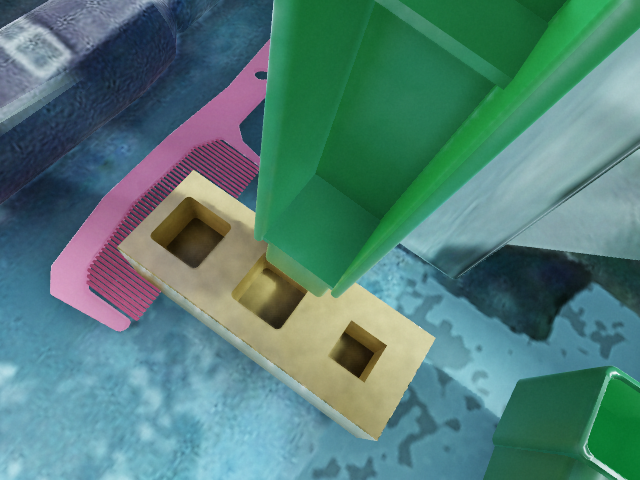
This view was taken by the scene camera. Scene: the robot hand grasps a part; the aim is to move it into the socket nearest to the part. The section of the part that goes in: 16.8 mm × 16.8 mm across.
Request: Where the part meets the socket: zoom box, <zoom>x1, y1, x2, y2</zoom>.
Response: <zoom>210, 60, 520, 370</zoom>
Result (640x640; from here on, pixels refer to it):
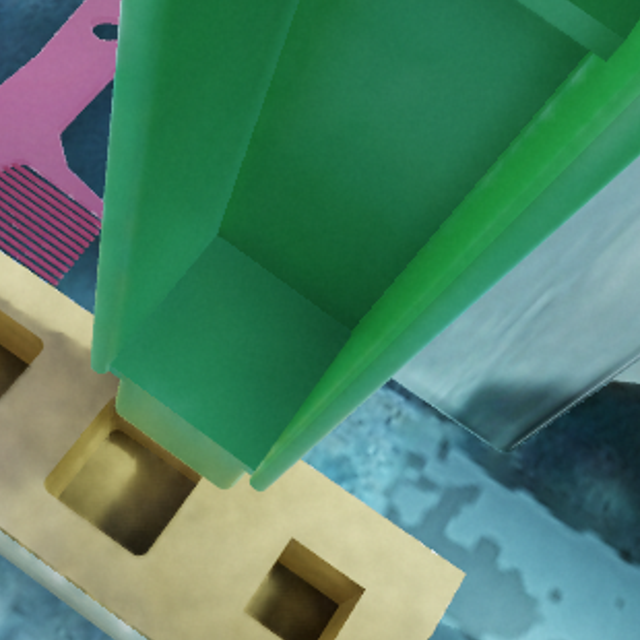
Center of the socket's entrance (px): [128, 473]
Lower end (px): [208, 399]
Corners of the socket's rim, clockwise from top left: [116, 391], [214, 461], [141, 560], [39, 486]
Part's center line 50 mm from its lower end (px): [319, 192]
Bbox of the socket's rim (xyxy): [39, 391, 214, 560]
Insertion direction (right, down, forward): [-0.12, 0.38, 0.92]
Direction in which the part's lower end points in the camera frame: [-0.17, 0.31, 0.94]
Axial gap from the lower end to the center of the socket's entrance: 23.1 mm
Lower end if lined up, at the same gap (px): [133, 418]
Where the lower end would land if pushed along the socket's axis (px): [191, 455]

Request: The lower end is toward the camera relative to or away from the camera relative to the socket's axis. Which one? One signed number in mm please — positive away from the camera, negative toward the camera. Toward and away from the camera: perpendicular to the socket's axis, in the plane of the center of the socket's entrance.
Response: 4.2

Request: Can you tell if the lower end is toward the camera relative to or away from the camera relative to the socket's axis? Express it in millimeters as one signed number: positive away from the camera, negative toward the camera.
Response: 4.2

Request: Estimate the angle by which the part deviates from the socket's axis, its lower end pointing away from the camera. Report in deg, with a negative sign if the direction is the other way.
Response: 4

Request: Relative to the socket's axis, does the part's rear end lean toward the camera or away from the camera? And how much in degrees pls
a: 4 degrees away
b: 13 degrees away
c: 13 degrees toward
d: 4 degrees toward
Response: d

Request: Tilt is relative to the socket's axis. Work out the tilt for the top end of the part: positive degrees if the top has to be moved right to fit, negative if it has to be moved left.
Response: -3°

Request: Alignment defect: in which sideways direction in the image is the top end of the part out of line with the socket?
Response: Right
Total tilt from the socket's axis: 5 degrees
